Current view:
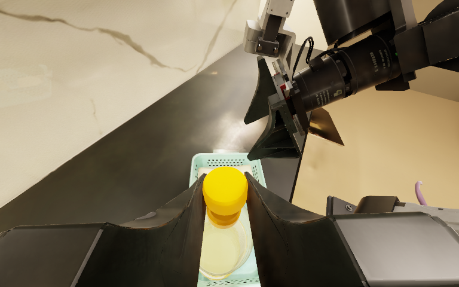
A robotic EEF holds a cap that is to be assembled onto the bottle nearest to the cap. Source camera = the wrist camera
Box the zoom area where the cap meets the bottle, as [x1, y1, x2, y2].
[190, 160, 290, 260]
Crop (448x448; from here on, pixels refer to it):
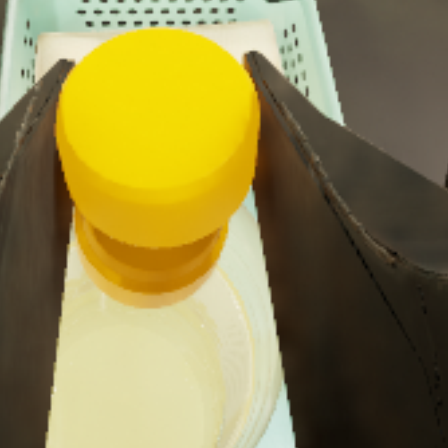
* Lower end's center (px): [160, 154]
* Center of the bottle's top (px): [154, 196]
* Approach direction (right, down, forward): [-0.08, 0.66, 0.74]
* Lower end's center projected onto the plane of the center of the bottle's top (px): [153, 197]
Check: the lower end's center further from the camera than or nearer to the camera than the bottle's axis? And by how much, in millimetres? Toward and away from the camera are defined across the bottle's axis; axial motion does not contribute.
Nearer, 0.2 mm
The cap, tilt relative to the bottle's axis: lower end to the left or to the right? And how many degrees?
Right, 6.6°
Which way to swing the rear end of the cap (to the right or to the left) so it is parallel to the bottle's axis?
Right
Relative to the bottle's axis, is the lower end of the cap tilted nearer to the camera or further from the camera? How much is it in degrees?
Nearer, 5.9°
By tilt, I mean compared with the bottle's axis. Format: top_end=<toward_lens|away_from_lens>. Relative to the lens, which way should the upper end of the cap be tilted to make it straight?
top_end=toward_lens
